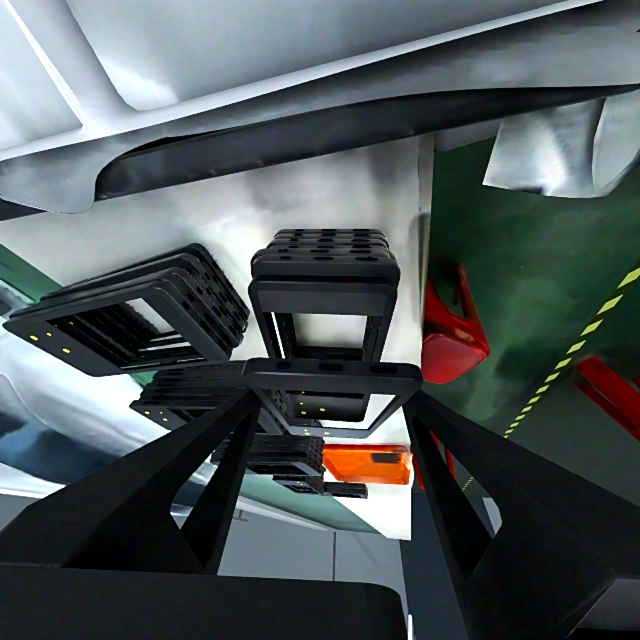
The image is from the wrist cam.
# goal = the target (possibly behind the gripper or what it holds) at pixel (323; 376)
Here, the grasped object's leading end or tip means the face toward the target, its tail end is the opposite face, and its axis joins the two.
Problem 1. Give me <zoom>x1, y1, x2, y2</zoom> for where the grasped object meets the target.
<zoom>180, 180, 480, 480</zoom>
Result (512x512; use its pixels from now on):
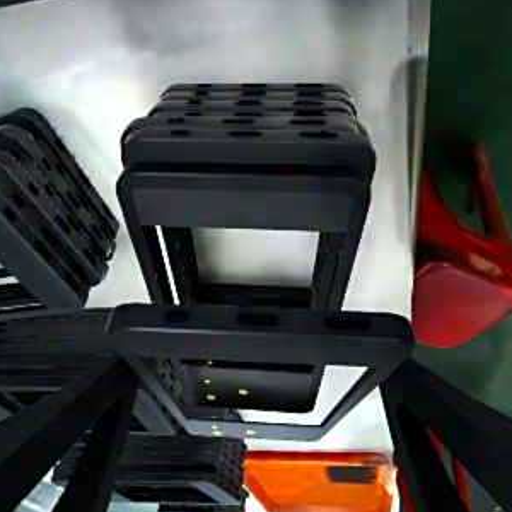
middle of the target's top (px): [244, 334]
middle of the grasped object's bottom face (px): [255, 391]
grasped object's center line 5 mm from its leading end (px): [254, 404]
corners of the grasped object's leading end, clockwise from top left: [102, 300], [420, 312], [317, 429], [191, 422]
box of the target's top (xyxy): [106, 171, 379, 415]
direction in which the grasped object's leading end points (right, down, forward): [0.05, -0.81, 0.59]
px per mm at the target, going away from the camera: 1.3
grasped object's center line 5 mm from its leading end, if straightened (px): [254, 403]
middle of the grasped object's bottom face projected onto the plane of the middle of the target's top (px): [257, 351]
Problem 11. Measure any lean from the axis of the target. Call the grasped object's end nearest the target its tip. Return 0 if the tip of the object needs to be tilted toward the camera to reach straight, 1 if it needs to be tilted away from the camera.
1
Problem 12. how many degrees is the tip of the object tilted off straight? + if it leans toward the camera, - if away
+10°
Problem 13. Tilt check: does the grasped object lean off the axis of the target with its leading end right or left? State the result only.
left
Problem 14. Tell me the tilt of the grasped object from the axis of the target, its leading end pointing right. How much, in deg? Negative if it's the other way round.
-2
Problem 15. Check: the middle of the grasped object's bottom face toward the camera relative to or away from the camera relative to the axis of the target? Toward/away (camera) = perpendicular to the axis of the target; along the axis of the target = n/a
away
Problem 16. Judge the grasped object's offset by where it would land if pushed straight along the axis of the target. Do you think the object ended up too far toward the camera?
No
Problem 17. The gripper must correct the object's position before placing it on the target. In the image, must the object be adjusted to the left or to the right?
To the left
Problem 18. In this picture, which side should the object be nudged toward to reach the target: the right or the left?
It should be nudged toward the left.
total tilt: 10 deg
